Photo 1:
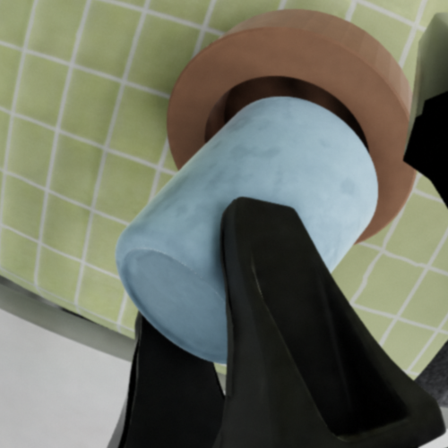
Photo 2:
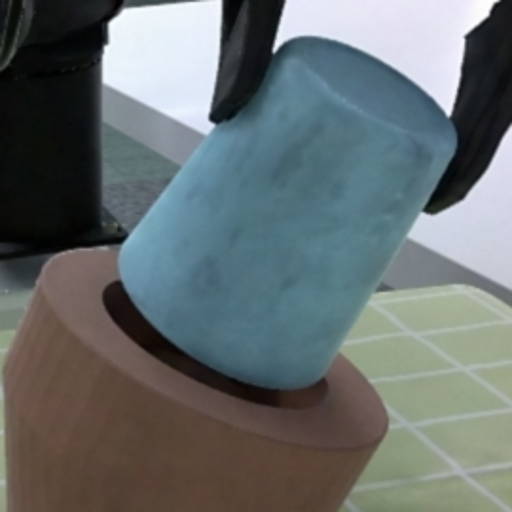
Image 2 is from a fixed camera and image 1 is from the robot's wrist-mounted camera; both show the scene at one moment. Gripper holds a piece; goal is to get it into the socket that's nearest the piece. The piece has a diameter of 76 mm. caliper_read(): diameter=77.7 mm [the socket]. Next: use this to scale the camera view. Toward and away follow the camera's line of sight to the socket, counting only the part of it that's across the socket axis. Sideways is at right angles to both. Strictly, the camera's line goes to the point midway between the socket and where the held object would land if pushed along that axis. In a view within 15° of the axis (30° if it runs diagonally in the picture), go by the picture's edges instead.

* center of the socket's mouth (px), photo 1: [283, 156]
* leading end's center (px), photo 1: [294, 178]
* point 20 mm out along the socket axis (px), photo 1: [270, 182]
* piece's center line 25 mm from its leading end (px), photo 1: [267, 208]
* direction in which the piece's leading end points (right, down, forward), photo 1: [0.53, -0.48, 0.70]
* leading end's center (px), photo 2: [223, 307]
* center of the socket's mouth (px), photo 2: [215, 340]
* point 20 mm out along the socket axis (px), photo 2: [243, 285]
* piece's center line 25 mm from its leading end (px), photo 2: [265, 246]
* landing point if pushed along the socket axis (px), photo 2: [212, 328]
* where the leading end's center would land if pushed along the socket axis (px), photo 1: [298, 168]
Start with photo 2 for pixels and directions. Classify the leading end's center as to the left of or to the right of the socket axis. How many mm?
2 mm left
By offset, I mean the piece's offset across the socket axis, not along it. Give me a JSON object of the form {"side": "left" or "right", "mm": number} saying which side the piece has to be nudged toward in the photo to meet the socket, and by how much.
{"side": "right", "mm": 2}
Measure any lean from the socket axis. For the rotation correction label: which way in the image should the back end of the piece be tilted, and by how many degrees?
Left, 7°
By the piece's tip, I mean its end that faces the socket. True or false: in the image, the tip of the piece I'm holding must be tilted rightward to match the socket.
True
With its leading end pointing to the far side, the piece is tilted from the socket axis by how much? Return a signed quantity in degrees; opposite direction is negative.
9
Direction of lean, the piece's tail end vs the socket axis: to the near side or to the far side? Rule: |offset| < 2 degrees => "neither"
near side
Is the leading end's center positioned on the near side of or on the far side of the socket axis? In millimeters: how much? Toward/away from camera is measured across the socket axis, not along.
8 mm to the far side
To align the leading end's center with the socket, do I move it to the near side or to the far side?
near side
